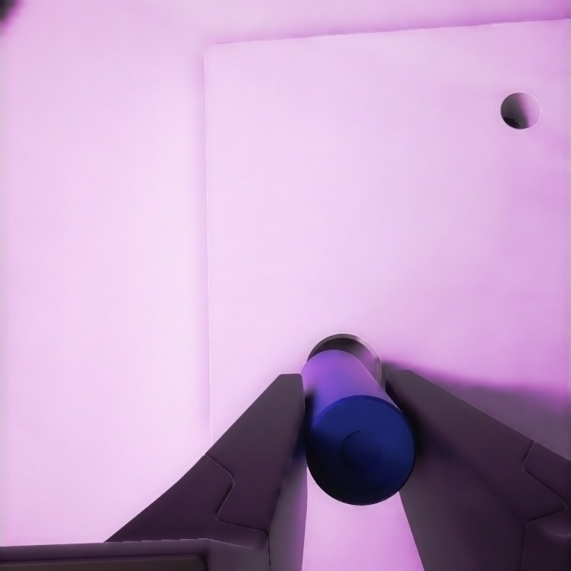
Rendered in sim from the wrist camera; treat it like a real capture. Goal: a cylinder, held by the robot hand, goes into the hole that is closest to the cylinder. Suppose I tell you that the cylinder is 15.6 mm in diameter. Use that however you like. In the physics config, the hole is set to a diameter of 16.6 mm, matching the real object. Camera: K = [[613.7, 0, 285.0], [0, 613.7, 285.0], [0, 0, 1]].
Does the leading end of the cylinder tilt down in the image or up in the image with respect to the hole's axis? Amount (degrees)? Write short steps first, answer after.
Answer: Leading end at [333, 384]
30 mm back along its center line: [347, 418]
If it were straight, that would be at [334, 387]
The difference has a component of 30.4 px down in the image
At about 5.97 px/mm, that's 30.4 / 5.97 = 5.1 mm
Its tail end leans asin(5.1 / 30) = 10° that way, so its leading end points up in the image
Answer: 10° up
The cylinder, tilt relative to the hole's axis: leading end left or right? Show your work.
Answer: Leading end at [333, 384]
30 mm back along its center line: [347, 418]
If it were straight, that would be at [334, 387]
The difference has a component of 12.6 px right
At about 5.89 px/mm, that's 12.6 / 5.89 = 2.1 mm
Its tail end leans asin(2.1 / 30) = 4° that way, so its leading end points left
Answer: left
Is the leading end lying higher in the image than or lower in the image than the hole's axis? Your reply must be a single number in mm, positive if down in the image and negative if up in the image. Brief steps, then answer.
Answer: Leading end at [333, 384], hole at [343, 371]
Gap along the axis ≈ 2.8 mm
Pushed straight in, it lands at [333, 384]
Its miss has a component of 13.0 px down in the image
Scale that way ≈ 4.52 px/mm
Offset = 13.0 / 4.52 = 2.9 mm
Answer: 2.9
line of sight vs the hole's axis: 1°
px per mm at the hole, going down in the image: 4.5
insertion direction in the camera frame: [0.07, 0.14, 0.99]
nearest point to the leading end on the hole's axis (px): [344, 371]
